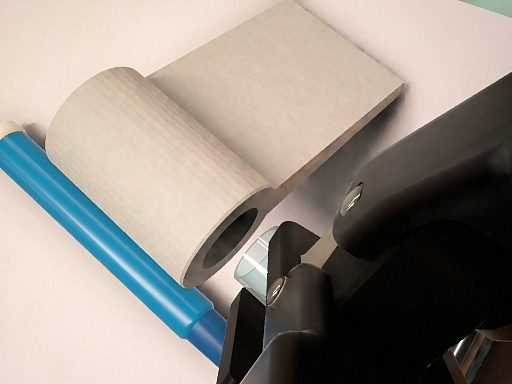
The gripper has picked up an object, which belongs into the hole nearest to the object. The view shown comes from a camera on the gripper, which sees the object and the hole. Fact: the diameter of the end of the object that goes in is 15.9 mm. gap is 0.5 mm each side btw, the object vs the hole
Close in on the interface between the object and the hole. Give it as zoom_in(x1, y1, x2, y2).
zoom_in(160, 190, 300, 330)
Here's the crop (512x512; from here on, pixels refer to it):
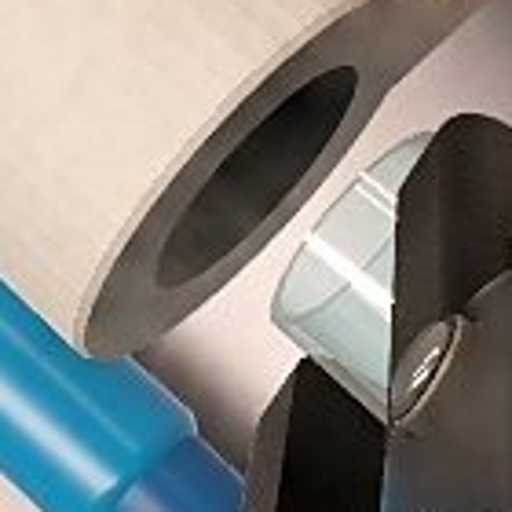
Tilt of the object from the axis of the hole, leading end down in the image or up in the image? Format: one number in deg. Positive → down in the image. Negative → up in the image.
+1
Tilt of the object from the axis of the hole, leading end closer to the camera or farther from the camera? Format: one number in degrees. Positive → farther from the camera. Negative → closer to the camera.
+5
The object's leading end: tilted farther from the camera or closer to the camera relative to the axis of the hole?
Farther
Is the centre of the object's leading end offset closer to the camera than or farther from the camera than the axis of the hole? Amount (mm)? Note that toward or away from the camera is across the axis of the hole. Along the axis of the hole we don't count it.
Farther, 11 mm
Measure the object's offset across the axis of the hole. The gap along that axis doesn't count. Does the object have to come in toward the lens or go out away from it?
in
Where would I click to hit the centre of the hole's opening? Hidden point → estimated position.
(258, 177)
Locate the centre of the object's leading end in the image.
(357, 230)
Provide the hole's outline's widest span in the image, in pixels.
292 px
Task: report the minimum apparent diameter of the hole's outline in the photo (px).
71 px
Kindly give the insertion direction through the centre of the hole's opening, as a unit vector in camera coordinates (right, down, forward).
[-0.73, -0.63, 0.26]
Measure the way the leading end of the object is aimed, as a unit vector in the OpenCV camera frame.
[-0.73, -0.59, 0.34]
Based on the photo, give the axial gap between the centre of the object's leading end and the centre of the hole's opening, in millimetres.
4 mm
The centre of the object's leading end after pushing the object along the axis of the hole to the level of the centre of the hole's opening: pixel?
(307, 186)
